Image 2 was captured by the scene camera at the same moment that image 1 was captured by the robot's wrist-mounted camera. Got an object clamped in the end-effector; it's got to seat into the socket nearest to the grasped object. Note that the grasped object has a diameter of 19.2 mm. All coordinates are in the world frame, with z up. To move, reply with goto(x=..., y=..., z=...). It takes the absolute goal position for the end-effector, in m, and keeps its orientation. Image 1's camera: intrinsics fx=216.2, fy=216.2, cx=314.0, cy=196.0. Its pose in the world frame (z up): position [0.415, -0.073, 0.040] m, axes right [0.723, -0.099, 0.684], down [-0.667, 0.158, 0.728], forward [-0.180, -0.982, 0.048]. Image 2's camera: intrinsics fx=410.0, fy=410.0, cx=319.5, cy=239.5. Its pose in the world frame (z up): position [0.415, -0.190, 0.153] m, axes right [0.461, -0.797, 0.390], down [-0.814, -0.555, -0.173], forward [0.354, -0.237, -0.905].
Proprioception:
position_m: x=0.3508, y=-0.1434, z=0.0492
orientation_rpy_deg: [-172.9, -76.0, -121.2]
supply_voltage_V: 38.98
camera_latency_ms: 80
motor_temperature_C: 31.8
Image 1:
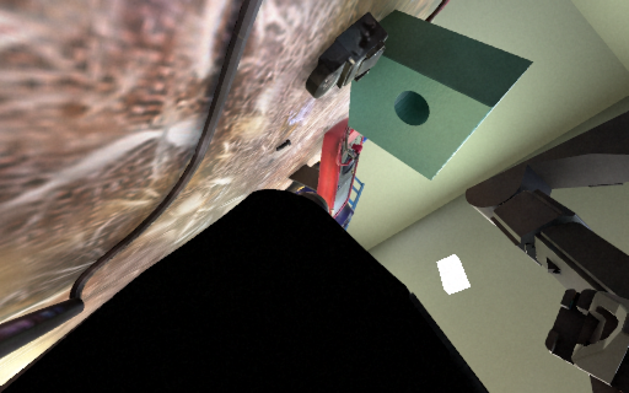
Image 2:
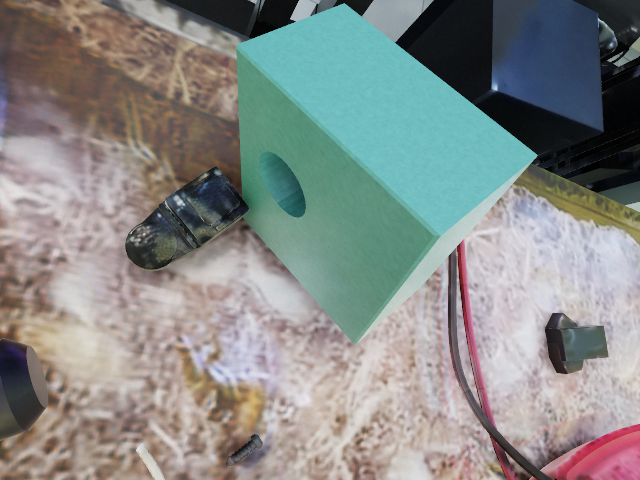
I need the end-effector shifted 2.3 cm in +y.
goto(x=0.3508, y=-0.1204, z=0.0492)
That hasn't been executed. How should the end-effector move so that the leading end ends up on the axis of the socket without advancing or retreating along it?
goto(x=0.3542, y=-0.1358, z=0.0477)
